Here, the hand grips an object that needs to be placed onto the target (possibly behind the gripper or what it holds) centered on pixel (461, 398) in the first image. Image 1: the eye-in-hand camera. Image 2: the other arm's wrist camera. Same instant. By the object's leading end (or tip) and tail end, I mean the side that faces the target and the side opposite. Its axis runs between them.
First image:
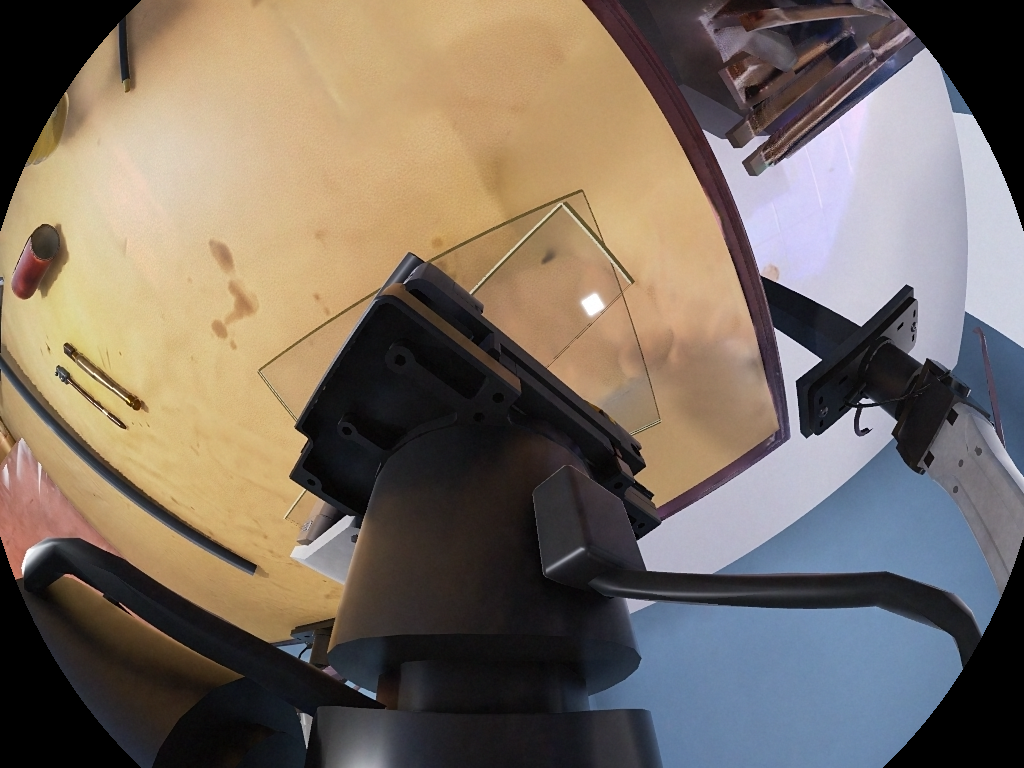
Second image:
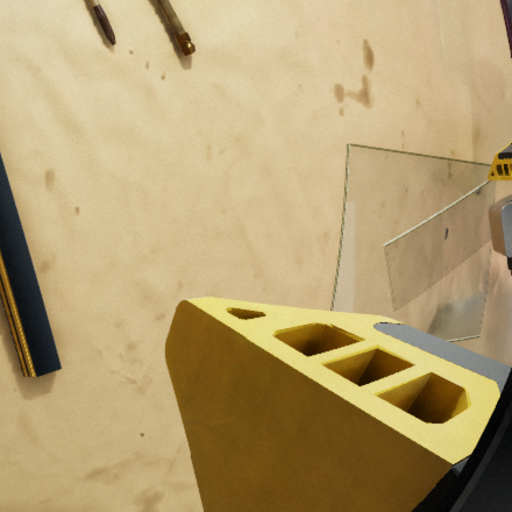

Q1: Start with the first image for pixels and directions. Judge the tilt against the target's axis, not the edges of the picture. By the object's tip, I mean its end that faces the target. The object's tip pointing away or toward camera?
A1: away

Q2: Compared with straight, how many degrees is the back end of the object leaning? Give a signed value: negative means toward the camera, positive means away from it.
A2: -4°

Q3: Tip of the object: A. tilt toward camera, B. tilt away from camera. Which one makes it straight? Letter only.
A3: A

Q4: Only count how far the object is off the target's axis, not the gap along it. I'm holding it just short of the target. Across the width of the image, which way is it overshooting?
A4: To the left.

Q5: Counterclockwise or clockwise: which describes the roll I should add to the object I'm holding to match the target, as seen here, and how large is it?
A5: Clockwise, 20°.

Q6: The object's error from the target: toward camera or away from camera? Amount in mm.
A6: Toward camera, 15 mm.

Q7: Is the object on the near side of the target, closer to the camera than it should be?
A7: Yes

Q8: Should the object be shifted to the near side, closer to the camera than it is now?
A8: No
